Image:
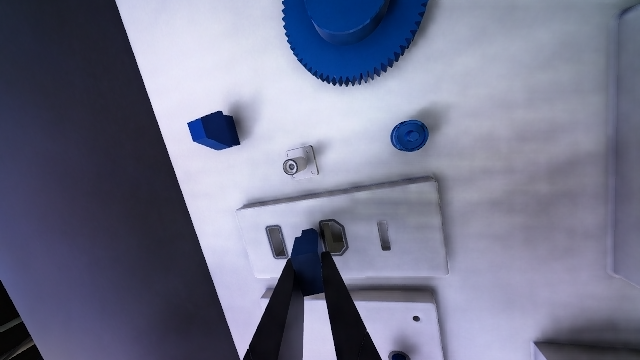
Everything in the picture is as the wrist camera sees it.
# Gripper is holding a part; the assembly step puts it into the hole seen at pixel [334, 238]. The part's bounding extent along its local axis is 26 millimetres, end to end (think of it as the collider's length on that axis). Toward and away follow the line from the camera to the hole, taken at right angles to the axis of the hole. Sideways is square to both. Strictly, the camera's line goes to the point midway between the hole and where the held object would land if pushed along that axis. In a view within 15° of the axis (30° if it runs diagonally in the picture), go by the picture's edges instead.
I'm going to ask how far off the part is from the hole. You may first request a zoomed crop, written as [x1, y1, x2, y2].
[250, 200, 360, 310]
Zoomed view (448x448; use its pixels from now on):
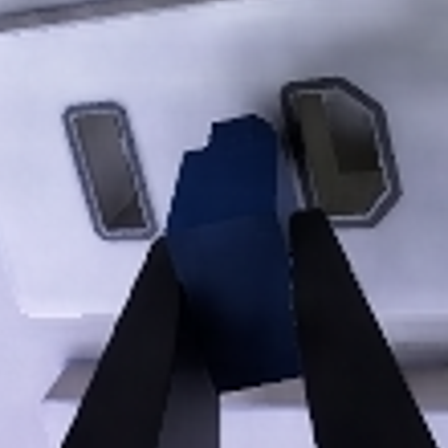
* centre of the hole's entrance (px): [342, 154]
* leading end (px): [255, 168]
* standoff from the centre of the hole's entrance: 3 mm
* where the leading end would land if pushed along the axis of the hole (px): [261, 158]

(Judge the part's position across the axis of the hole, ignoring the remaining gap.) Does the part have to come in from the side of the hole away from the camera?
Yes

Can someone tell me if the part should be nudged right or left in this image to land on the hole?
It should be nudged right.

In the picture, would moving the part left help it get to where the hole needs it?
No

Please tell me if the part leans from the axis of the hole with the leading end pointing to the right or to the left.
left

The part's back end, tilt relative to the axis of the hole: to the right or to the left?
right
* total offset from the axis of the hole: 12 mm
